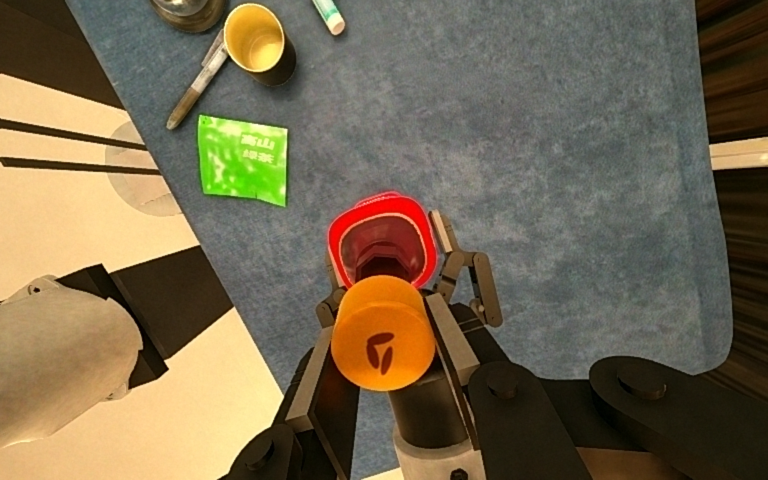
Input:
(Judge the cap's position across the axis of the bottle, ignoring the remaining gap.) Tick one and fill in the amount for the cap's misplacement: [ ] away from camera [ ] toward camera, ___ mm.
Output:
Away from camera, 6 mm

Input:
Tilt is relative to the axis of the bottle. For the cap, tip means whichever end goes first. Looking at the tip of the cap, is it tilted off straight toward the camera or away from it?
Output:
Toward

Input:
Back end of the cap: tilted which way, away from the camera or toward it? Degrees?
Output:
Away from the camera, 4°
